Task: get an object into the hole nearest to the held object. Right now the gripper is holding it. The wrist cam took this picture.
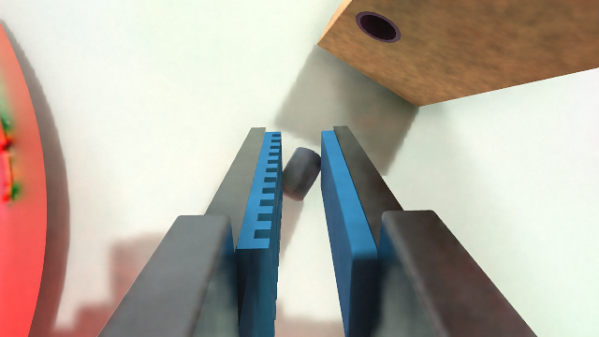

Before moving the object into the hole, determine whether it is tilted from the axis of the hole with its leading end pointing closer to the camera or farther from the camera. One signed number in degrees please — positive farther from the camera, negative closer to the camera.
21.3
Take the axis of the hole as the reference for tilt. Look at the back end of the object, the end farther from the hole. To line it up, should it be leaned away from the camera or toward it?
Away
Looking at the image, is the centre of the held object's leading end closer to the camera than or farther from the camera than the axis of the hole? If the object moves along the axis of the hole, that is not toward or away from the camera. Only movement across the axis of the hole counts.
farther
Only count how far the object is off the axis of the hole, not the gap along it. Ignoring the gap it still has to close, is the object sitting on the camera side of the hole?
No
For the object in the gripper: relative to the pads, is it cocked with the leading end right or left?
right
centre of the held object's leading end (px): [310, 155]
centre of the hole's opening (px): [377, 27]
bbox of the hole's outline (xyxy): [360, 14, 396, 39]
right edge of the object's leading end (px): [324, 163]
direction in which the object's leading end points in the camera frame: [0.46, -0.80, 0.39]
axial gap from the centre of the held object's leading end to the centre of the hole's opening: 35.4 mm
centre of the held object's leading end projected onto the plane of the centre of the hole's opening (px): [372, 38]
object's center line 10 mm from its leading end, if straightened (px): [292, 189]
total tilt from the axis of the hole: 21.4 degrees
